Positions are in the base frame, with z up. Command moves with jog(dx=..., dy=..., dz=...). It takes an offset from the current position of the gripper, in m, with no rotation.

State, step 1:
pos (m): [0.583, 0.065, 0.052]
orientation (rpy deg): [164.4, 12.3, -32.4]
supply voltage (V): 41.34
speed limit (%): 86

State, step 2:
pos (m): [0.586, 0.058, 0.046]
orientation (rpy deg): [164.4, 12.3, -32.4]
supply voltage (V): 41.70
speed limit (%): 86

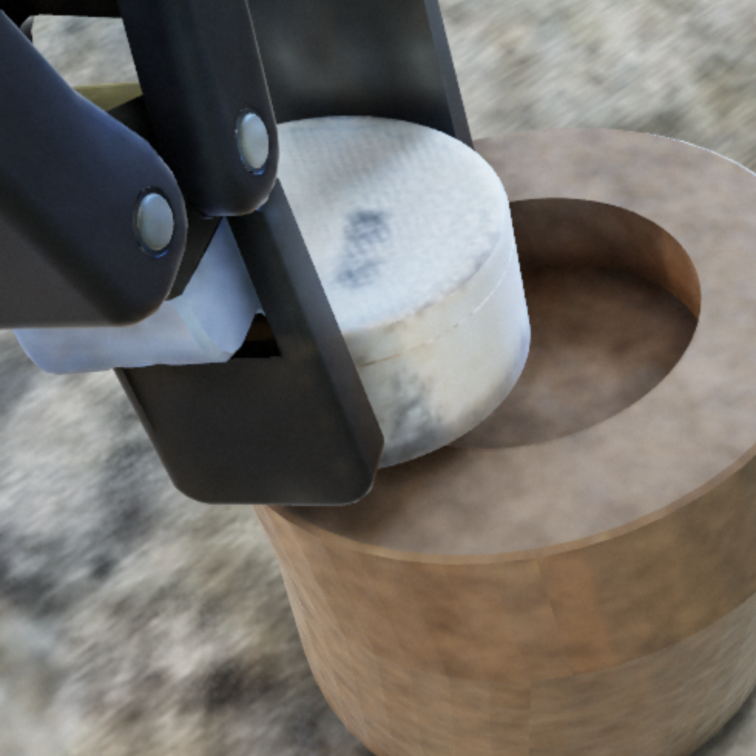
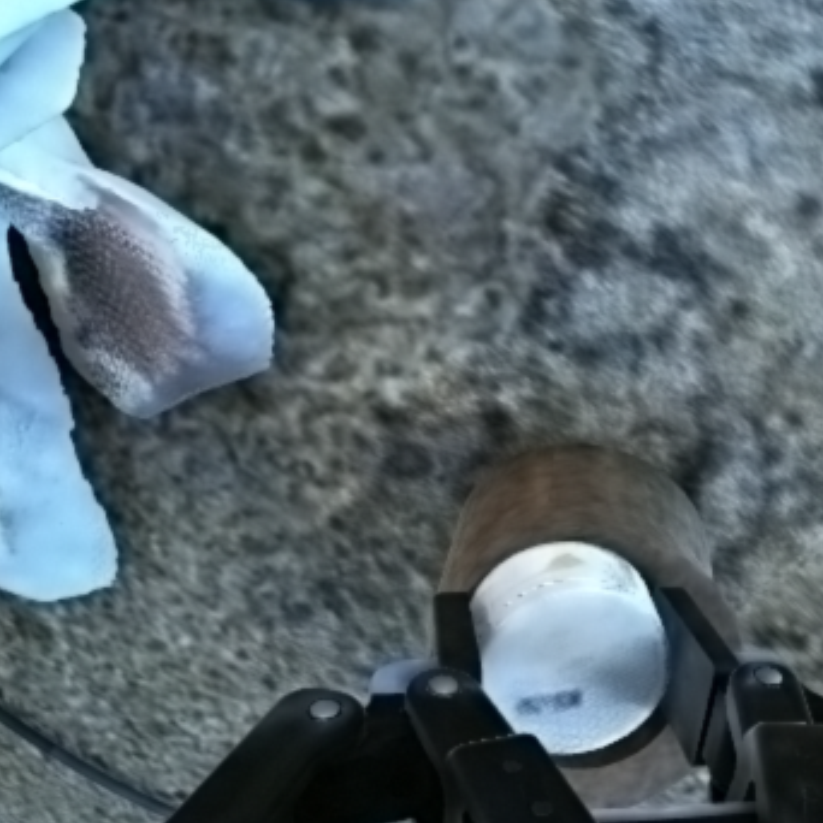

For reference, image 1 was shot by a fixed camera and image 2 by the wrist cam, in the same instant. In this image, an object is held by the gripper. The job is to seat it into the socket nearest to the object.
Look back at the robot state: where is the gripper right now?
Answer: [0.586, 0.058, 0.046]
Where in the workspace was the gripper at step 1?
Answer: [0.583, 0.065, 0.052]
